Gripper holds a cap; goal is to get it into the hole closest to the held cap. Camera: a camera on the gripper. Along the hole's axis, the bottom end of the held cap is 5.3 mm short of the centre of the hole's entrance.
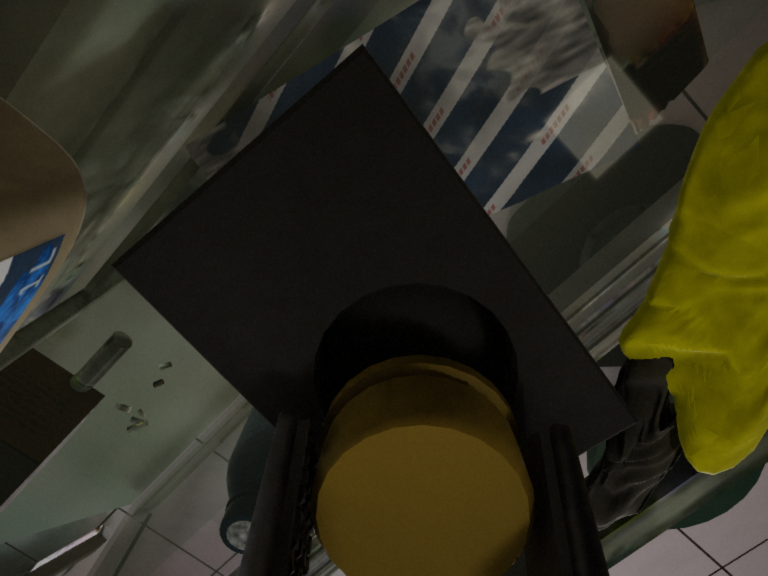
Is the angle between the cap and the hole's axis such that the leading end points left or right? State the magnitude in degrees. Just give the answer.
Right, 1 degree
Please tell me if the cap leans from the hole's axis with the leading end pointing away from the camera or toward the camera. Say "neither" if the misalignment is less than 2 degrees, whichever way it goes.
Away
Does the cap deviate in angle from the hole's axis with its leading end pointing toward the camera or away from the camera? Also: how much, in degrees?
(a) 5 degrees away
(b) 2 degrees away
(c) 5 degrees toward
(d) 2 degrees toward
a
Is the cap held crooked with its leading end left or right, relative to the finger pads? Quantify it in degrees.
0 degrees
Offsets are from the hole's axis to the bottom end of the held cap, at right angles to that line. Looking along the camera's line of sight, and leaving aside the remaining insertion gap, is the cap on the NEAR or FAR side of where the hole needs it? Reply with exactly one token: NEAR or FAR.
FAR
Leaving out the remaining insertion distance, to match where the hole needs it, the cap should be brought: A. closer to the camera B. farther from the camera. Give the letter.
A
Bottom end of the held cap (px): (419, 445)
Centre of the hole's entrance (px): (415, 378)
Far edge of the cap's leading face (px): (424, 527)
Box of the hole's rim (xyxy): [313, 282, 518, 462]
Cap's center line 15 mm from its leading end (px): (420, 486)
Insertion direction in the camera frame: [0.02, -0.35, 0.93]
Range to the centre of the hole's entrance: 12.5 cm
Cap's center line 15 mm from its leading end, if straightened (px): (422, 491)
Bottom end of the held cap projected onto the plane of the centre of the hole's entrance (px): (418, 431)
